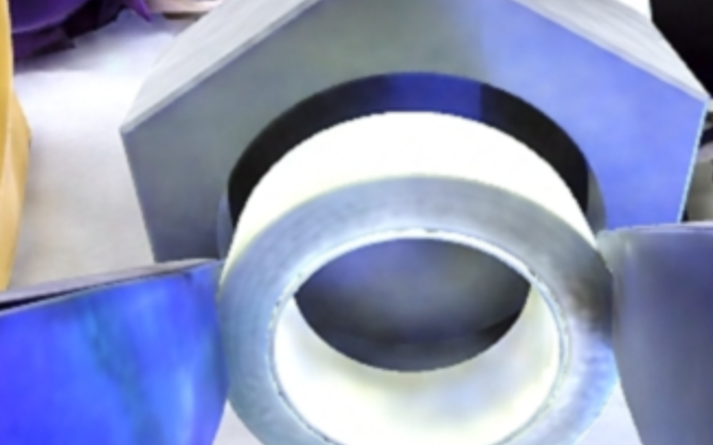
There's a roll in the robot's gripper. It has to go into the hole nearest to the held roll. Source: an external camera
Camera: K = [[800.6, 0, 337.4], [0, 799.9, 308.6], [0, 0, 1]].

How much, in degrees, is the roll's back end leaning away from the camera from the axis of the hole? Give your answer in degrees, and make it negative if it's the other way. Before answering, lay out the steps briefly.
Leading end at (409, 278)
10 mm back along its center line: (413, 322)
If it were straight, that would be at (413, 328)
The difference has a component of 5.6 px toward the camera
At about 6.39 px/mm, that's 5.6 / 6.39 = 0.9 mm
Its back end leans asin(0.9 / 10) = 5° that way, so its leading end points away from the camera
So: -5
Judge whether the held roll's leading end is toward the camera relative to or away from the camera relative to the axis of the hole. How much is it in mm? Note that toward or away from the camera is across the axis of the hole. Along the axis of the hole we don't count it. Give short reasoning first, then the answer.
Leading end at (409, 278), hole at (410, 254)
Gap along the axis ≈ 4.2 mm
Pushed straight in, it lands at (408, 259)
Its miss has a component of 4.3 px away from the camera
Scale that way ≈ 6.13 px/mm
Offset = 4.3 / 6.13 = 0.7 mm
So: 0.7 mm away
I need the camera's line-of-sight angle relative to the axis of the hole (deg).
35
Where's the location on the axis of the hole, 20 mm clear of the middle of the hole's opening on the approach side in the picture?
(417, 357)
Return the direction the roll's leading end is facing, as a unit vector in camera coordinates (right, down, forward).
[0.04, -0.56, 0.83]
